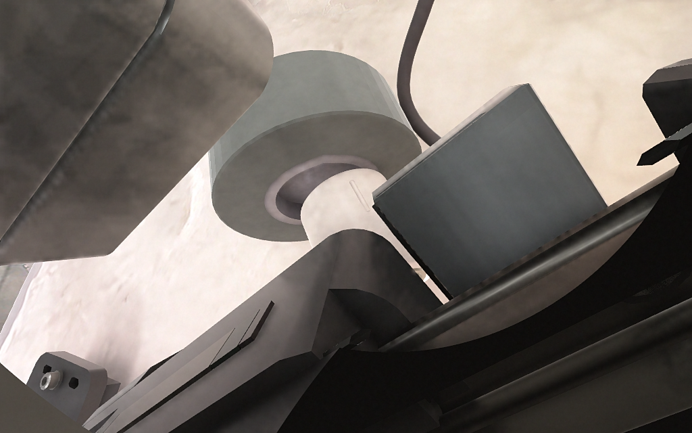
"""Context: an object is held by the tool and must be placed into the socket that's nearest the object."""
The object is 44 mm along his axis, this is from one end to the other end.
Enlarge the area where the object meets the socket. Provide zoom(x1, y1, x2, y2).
zoom(210, 60, 450, 300)
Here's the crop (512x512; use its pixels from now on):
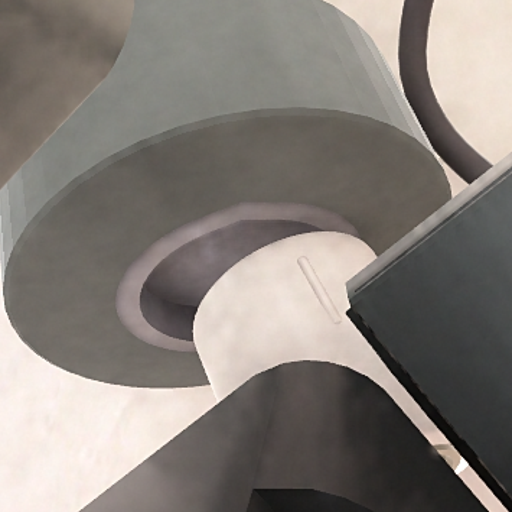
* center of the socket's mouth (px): (244, 288)
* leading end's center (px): (287, 304)
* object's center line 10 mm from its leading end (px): (306, 341)
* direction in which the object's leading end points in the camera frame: [-0.39, -0.76, 0.53]
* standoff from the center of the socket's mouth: 5.6 mm
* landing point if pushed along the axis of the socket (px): (279, 282)
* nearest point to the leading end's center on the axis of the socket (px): (251, 311)
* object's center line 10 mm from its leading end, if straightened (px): (300, 346)
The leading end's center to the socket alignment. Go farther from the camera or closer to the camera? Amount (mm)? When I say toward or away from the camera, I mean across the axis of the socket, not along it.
closer, 1.8 mm
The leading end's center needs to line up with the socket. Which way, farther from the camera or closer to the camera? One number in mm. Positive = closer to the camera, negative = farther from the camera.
1.8
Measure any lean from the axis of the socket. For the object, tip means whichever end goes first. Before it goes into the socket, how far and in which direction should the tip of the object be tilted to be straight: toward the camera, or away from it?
6° toward the camera
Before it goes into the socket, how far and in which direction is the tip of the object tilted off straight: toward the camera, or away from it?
6° away from the camera
